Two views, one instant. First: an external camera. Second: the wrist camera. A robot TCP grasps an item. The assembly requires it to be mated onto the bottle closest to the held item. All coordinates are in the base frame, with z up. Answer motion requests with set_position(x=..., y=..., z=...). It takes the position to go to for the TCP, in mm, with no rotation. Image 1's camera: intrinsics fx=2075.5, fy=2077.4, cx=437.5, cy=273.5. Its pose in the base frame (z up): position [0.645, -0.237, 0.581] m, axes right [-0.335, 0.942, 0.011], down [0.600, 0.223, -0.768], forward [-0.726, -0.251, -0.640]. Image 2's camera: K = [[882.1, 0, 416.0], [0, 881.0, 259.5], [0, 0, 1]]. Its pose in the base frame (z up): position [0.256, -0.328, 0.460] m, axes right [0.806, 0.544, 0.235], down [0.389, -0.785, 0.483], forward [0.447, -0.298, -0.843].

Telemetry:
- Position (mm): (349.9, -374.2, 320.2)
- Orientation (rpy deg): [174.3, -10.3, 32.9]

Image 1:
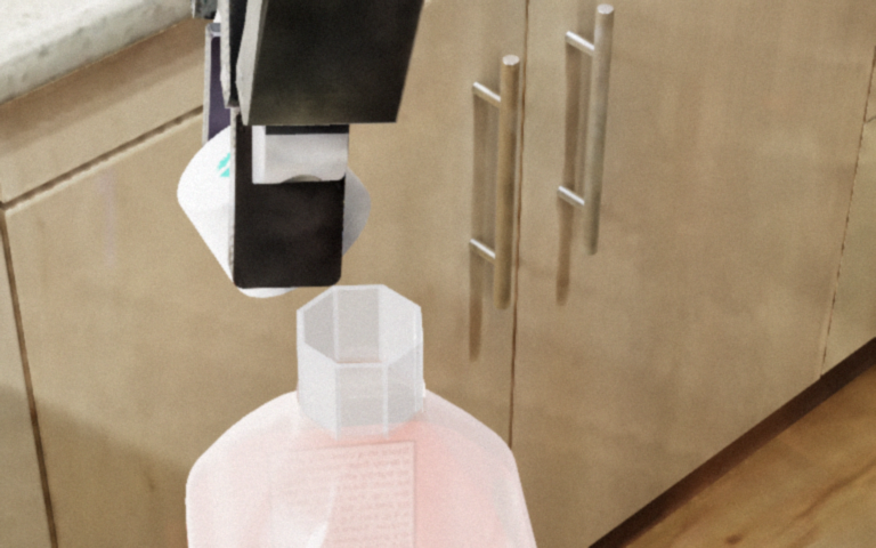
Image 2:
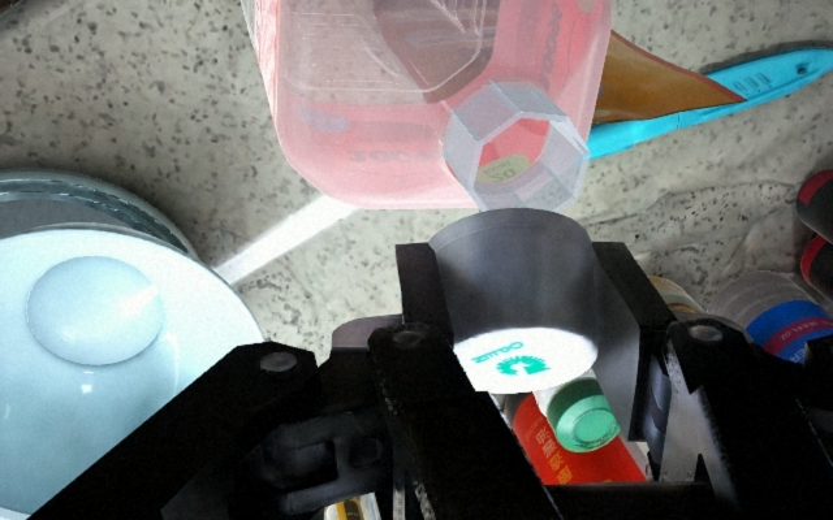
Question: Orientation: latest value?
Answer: [174.3, -10.3, 32.9]
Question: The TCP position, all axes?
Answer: (349.9, -374.2, 320.2)
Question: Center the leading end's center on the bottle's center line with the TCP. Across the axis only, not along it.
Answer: set_position(x=353.0, y=-361.0, z=320.2)
